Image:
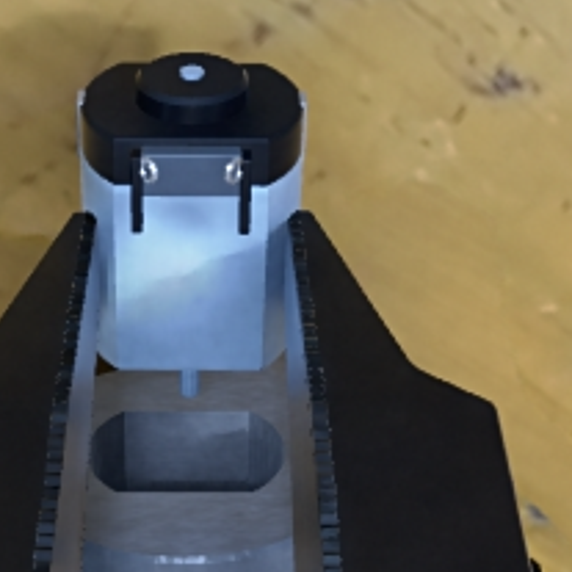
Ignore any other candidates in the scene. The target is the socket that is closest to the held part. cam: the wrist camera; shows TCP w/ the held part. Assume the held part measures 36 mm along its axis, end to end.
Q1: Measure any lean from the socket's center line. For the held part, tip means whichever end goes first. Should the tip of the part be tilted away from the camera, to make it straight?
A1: No

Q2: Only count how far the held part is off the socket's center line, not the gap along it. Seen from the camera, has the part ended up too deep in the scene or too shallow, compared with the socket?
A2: Too shallow
